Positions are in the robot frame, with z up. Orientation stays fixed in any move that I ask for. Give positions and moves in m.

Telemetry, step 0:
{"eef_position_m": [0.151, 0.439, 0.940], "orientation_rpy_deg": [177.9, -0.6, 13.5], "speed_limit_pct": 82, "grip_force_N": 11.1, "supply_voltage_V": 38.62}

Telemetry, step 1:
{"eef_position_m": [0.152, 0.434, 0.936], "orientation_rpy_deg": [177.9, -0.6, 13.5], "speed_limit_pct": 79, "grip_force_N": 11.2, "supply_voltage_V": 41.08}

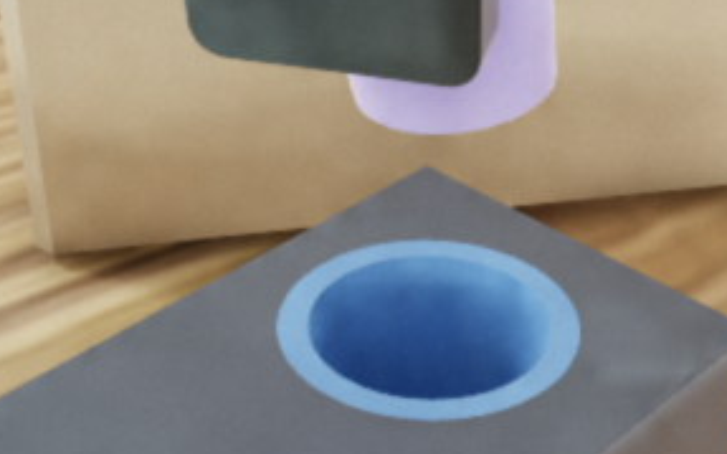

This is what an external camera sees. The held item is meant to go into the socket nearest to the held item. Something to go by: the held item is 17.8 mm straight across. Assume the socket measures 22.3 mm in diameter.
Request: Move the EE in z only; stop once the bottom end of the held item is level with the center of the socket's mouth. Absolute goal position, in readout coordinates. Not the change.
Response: [0.152, 0.434, 0.912]

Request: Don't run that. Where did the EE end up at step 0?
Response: [0.151, 0.439, 0.940]
